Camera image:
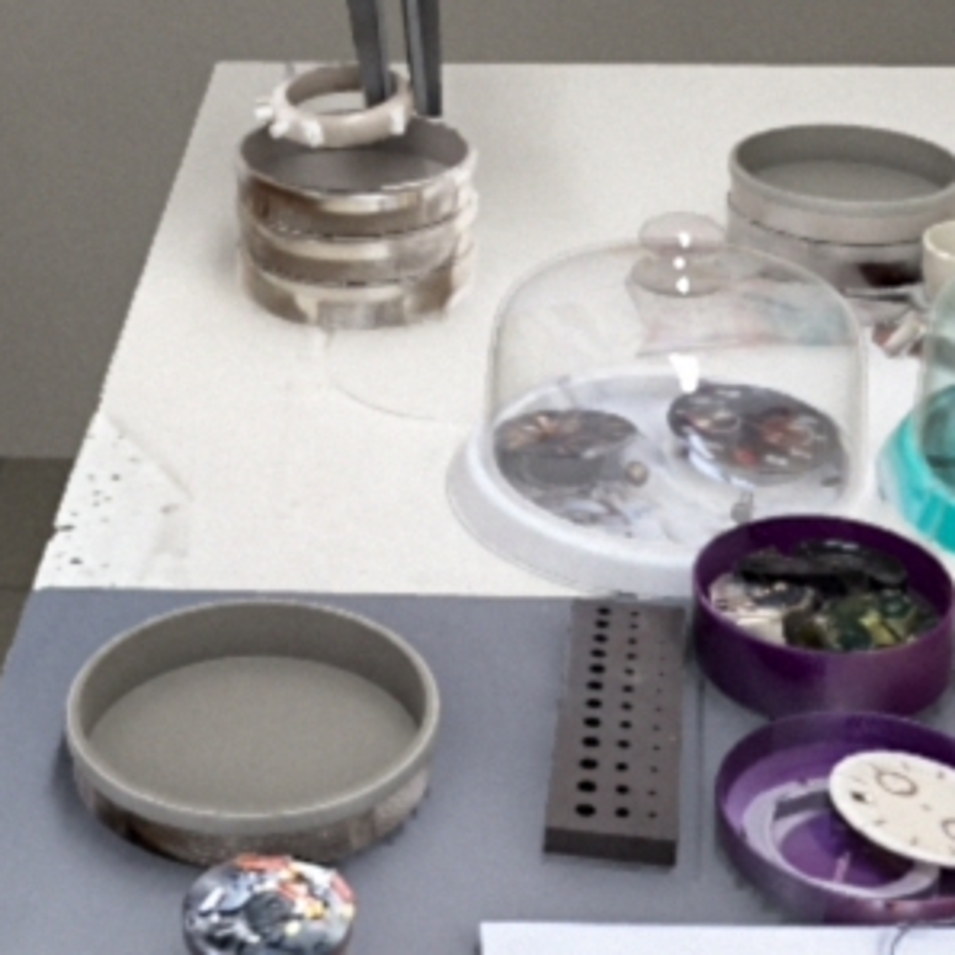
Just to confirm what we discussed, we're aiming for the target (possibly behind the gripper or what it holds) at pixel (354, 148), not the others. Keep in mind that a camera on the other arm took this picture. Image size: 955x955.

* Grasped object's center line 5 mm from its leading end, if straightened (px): (343, 102)

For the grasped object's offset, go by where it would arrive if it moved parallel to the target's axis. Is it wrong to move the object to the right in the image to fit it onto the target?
No

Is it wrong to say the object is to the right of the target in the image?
Yes

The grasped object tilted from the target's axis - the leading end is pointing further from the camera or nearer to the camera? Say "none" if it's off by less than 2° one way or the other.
Further

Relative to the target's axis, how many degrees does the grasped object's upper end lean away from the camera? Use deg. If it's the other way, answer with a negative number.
-5.4
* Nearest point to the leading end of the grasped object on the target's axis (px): (354, 121)
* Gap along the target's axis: 7.9 mm
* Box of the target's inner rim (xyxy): [240, 111, 467, 189]
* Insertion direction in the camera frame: [0.01, 0.95, 0.31]
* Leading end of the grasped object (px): (343, 119)
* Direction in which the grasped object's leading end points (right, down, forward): [0.08, 0.91, 0.40]

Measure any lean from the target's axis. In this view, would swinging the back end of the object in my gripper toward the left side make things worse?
Yes
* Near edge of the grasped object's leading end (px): (344, 149)
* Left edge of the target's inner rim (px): (239, 149)
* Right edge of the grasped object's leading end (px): (413, 114)
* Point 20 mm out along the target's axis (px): (353, 80)

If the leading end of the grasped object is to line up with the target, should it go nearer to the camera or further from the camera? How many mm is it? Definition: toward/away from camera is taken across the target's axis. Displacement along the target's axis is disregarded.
Hard to tell from this view: somewhere between 10.0 mm nearer and 2.0 mm further. A closer look or another angle would help.
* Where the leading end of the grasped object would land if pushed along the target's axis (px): (344, 145)
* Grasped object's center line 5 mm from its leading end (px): (342, 103)
